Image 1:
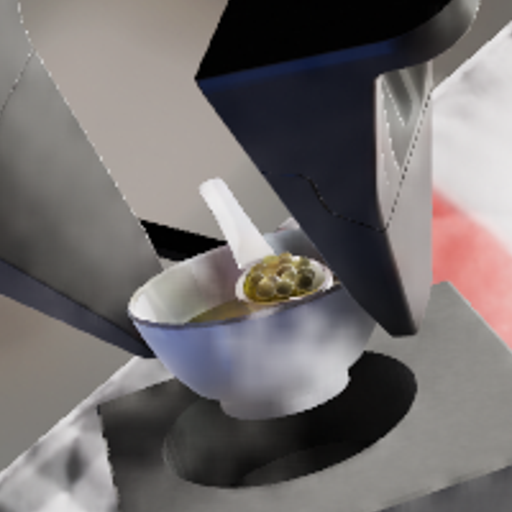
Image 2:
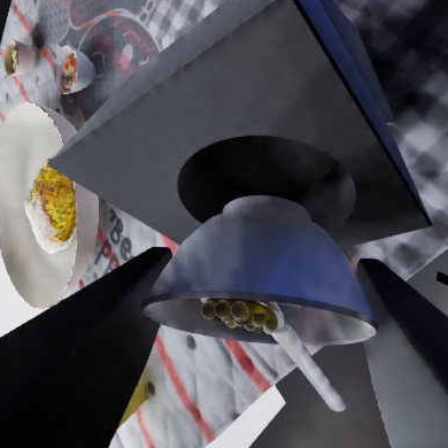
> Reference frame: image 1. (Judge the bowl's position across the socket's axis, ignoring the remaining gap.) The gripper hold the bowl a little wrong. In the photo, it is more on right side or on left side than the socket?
Right side
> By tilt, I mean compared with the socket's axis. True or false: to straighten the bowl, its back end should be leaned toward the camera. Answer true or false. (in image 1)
true
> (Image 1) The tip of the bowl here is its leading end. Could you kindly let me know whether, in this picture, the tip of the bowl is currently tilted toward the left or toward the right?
The tip is tilted toward the left.
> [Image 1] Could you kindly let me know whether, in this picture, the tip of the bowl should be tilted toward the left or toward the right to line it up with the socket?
The tip should be tilted toward the right.
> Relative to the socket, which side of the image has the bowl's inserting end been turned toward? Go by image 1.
Left
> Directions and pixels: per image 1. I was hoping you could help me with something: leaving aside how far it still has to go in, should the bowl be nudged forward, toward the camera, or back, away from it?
forward
